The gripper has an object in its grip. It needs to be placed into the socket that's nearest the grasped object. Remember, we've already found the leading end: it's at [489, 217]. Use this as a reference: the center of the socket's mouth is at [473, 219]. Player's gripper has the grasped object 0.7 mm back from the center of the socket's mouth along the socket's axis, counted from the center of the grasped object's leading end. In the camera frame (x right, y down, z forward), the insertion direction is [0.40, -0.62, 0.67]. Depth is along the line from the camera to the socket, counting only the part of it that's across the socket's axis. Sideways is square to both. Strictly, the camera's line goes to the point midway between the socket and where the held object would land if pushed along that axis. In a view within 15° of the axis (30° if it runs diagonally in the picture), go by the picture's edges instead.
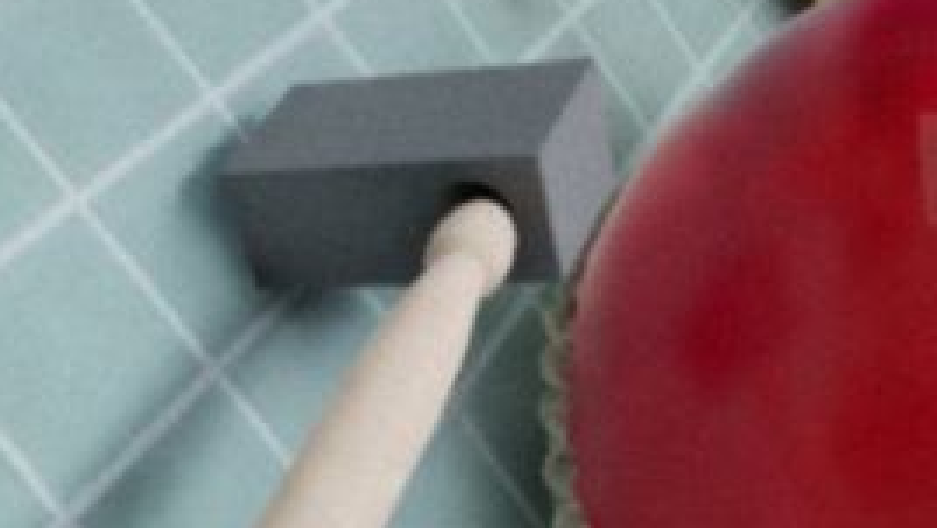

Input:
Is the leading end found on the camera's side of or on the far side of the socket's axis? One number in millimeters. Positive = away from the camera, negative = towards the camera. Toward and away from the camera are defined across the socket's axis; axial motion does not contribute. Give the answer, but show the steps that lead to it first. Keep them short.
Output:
Leading end at [489, 217], socket at [473, 219]
Gap along the axis ≈ 0.7 mm
Pushed straight in, it lands at [490, 215]
Its miss has a component of 11.5 px towards the camera
Scale that way ≈ 4.76 px/mm
Offset = 11.5 / 4.76 = 2.4 mm
So: -2.4
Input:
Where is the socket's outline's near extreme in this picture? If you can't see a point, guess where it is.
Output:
[491, 188]
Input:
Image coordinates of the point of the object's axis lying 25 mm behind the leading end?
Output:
[445, 297]
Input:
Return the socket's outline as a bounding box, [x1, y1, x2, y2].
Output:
[433, 181, 514, 255]
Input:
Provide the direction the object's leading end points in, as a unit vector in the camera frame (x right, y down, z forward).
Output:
[0.38, -0.63, 0.68]
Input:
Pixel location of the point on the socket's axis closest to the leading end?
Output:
[472, 220]
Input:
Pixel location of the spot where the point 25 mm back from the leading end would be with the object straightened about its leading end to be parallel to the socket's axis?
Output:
[442, 296]
